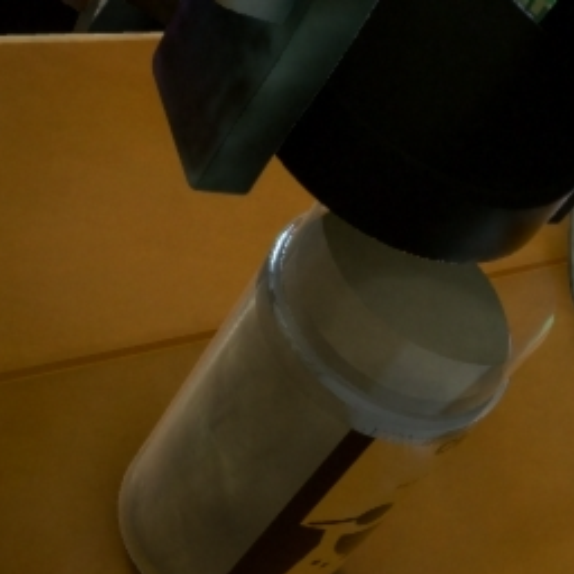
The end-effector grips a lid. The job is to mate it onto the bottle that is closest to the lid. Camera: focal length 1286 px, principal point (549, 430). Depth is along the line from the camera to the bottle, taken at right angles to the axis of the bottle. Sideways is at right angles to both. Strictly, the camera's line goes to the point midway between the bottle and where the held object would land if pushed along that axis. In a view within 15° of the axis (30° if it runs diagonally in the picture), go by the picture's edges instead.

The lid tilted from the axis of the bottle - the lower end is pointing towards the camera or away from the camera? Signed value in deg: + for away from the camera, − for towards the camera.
0

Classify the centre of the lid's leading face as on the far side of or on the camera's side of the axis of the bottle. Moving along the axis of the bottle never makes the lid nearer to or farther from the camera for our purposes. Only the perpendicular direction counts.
Camera's side

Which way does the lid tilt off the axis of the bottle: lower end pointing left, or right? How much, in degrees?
Left, 1°

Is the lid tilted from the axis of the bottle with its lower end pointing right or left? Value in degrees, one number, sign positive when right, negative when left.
-1

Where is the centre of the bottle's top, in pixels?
(407, 299)

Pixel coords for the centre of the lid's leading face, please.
(402, 124)

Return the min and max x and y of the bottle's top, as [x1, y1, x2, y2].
[295, 205, 508, 400]

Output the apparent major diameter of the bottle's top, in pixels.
241 px

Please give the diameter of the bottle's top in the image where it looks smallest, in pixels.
161 px

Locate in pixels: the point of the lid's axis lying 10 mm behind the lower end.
(439, 72)

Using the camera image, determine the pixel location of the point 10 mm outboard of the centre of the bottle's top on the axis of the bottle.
(437, 261)

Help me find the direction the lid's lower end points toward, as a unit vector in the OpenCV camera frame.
[-0.54, 0.50, 0.68]

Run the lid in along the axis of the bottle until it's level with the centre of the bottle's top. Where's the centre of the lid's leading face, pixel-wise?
(303, 268)
